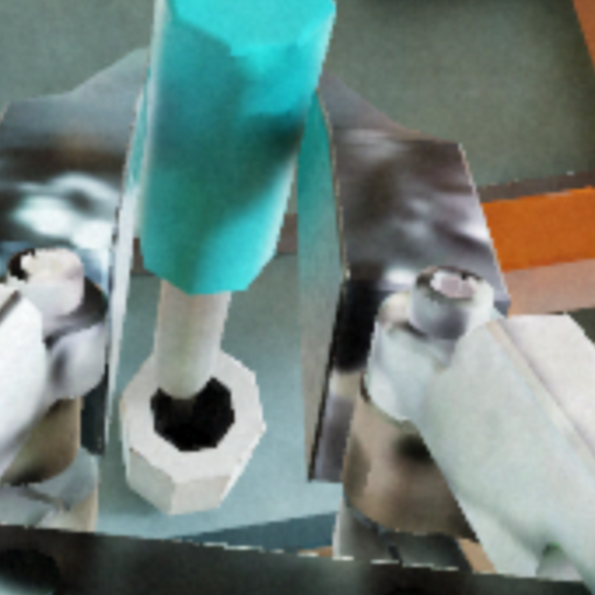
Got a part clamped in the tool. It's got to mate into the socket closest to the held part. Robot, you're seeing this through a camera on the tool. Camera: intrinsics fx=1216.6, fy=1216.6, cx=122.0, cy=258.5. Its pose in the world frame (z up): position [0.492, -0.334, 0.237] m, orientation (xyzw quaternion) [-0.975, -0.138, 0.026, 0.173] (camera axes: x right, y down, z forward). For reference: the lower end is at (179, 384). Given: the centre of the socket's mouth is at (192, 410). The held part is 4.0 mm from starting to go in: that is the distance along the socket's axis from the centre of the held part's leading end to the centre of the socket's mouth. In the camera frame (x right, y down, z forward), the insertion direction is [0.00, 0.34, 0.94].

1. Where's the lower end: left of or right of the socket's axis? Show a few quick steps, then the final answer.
Lower end at (179, 384), socket at (192, 410)
Gap along the axis ≈ 4.0 mm
Pushed straight in, it lands at (178, 391)
Its miss has a component of 13.6 px left
Scale that way ≈ 6.18 px/mm
Offset = 13.6 / 6.18 = 2.2 mm
Final answer: left

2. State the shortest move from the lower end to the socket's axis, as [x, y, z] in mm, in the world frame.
[3.0, -2.5, 0.0]

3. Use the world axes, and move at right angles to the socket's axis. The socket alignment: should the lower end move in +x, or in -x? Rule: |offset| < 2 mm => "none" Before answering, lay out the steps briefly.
Move right ≈ 2.2 mm, along [0.96, 0.28, 0.00]
Move down in the image ≈ 3.2 mm, along [0.28, -0.96, 0.00]
x: 2.2 × 0.96 + 3.2 × 0.28 = 3.0 mm
Final answer: +x

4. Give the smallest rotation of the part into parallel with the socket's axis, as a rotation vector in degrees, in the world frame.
[14, 1, 0]

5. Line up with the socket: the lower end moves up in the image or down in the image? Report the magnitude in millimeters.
down, 3.2 mm

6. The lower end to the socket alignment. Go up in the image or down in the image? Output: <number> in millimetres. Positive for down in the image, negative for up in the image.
3.2

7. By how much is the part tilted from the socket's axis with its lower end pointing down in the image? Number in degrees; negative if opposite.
14

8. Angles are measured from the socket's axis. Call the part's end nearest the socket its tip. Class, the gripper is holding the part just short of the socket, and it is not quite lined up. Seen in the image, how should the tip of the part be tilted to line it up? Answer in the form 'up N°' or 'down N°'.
up 14°
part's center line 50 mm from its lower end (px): (211, 197)
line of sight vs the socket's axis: 13 degrees
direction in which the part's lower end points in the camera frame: [-0.04, 0.55, 0.83]
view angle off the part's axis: 28 degrees
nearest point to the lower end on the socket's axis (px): (193, 404)
